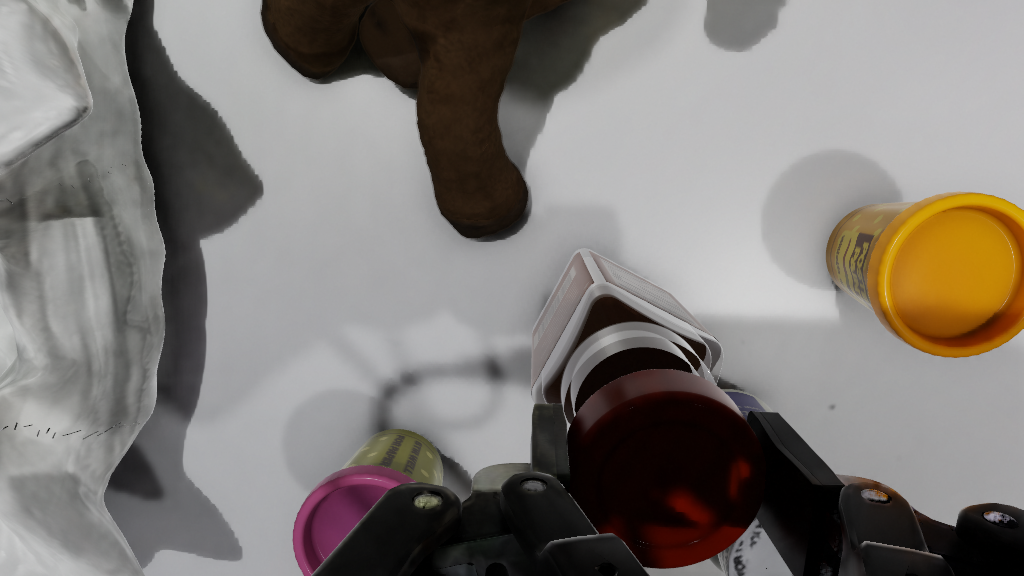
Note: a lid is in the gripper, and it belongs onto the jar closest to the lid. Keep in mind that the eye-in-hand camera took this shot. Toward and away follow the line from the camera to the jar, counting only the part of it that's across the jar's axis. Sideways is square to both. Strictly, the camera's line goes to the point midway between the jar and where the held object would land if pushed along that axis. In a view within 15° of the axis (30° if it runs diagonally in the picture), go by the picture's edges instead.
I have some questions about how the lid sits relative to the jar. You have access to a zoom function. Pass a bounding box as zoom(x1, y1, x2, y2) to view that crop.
zoom(440, 186, 830, 576)
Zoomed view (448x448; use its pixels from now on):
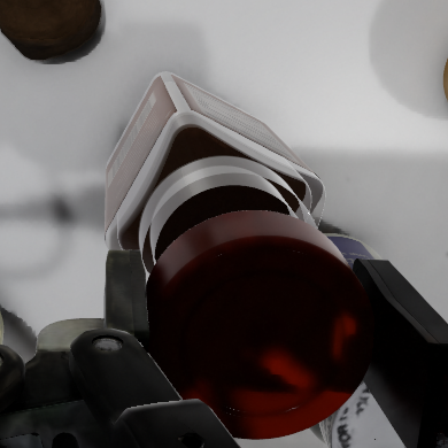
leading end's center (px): (248, 308)
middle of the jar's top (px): (231, 260)
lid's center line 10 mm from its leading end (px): (257, 334)
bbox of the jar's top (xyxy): [142, 173, 322, 344]
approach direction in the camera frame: [0.03, -0.19, 0.98]
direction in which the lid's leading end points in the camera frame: [0.01, -0.26, 0.96]
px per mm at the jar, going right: 4.7
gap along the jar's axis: 4.7 mm
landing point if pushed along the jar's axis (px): (244, 299)
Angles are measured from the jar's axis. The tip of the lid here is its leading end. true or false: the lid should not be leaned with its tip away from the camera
false
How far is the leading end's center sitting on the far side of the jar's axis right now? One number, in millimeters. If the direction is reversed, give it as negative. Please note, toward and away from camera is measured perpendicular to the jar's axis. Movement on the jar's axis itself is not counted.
9.1
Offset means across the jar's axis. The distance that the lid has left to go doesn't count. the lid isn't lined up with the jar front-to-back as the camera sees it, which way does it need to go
forward, toward the camera
